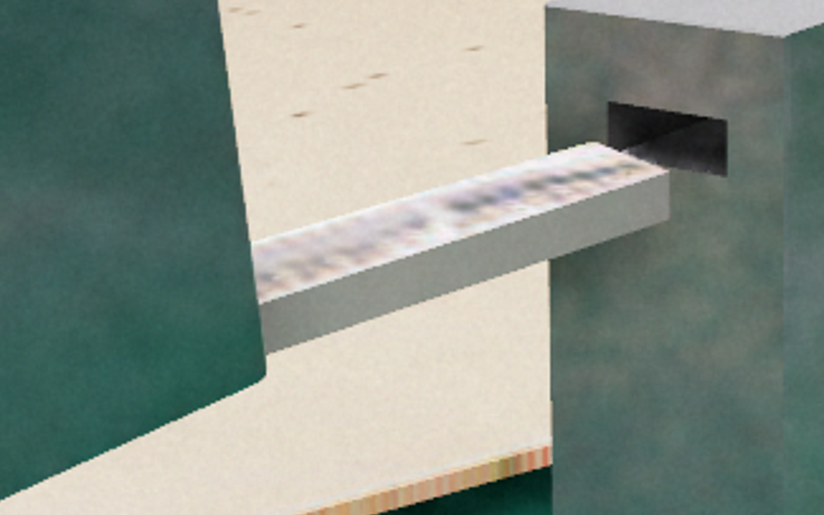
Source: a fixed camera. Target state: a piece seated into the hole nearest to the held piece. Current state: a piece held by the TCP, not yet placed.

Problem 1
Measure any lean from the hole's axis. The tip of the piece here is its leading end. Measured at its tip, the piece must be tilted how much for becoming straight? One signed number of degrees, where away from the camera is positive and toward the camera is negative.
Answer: +13°

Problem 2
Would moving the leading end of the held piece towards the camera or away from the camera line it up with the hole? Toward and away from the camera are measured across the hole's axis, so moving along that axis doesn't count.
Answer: Towards

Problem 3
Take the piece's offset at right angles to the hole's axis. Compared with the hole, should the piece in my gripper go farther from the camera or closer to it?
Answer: It should go closer to the camera.

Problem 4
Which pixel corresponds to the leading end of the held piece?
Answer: (636, 177)

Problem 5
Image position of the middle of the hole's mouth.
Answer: (666, 138)

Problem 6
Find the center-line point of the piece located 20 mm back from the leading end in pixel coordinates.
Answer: (470, 229)

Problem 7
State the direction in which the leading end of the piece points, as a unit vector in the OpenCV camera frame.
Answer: [0.80, -0.20, 0.57]

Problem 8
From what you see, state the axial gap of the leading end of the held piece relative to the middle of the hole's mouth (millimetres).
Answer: 3

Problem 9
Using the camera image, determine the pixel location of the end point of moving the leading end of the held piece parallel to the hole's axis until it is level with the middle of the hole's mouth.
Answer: (653, 171)

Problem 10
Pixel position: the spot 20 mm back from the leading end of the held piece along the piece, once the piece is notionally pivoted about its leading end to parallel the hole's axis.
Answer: (506, 228)
